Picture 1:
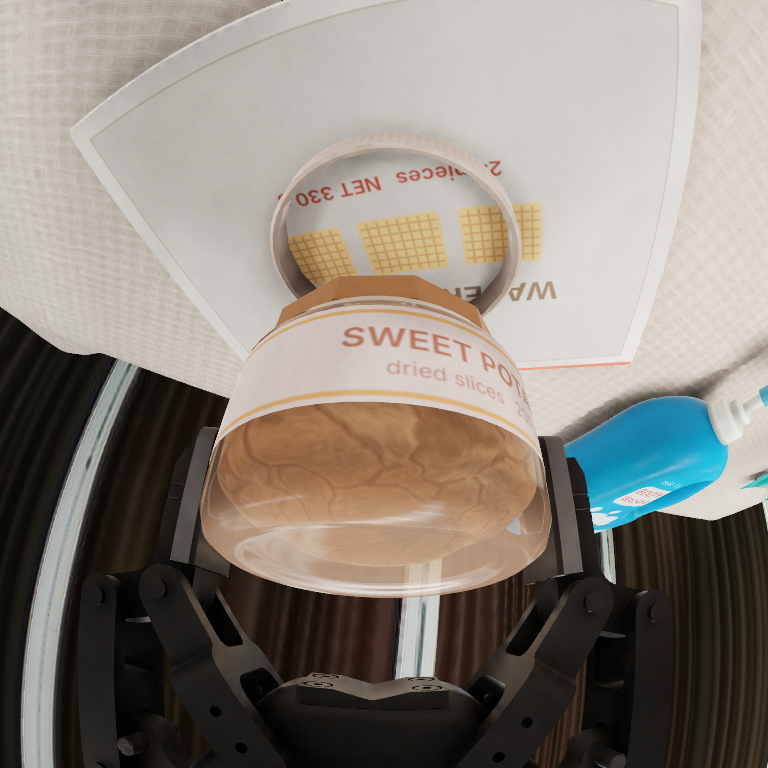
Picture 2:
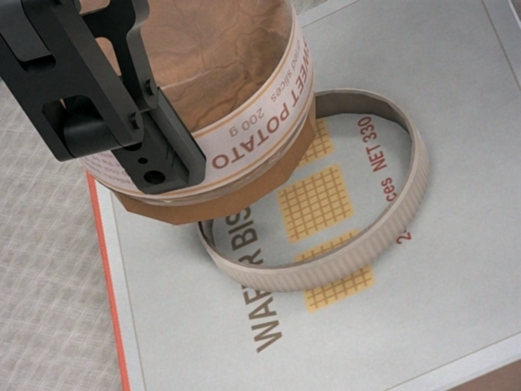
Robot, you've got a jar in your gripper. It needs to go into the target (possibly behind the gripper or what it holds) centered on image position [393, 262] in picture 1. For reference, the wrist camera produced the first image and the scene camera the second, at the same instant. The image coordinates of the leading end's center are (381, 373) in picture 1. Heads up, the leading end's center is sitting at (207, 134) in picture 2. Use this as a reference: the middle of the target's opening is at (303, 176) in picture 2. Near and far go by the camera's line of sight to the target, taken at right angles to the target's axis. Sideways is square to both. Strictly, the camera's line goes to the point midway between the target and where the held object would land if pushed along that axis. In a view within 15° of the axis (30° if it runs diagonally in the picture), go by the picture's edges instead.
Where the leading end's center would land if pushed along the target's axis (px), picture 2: (242, 190)
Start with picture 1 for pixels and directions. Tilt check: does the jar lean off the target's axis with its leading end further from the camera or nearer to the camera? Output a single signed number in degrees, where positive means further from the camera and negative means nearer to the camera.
8
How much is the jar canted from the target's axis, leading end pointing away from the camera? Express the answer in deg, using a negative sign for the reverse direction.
8
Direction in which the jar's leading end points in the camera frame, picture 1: [0.03, -0.75, 0.66]
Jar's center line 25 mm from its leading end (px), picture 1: (378, 438)
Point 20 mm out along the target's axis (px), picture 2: (280, 136)
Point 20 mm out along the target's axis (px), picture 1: (387, 304)
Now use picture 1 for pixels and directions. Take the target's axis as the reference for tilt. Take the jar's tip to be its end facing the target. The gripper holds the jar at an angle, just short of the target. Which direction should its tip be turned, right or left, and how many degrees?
Right, 3 degrees
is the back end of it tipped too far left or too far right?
right
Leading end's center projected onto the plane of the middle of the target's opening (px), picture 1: (389, 310)
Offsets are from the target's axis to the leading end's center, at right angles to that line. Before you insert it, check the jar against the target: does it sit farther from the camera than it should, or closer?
Farther
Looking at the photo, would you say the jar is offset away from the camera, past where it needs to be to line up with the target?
Yes
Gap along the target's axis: 28 mm
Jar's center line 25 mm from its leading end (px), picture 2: (184, 84)
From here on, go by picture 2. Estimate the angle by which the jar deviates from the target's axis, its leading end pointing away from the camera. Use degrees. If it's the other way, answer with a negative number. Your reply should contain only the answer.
7
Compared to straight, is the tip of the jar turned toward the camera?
No
